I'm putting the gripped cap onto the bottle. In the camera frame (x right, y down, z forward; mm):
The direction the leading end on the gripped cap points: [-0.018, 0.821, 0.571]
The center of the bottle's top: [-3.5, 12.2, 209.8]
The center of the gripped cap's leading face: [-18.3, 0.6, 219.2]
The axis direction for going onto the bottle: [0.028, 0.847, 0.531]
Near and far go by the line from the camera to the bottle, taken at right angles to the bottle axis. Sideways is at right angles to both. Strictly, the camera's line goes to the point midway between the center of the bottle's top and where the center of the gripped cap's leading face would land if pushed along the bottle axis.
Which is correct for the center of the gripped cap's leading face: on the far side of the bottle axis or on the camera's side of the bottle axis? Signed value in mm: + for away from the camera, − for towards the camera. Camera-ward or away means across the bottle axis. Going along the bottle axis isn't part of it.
15.2
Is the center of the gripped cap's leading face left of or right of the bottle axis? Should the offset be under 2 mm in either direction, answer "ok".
left
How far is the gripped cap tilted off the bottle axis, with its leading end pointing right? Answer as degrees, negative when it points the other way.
-2
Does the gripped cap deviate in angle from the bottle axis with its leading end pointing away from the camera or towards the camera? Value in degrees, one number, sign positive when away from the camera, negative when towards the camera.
3
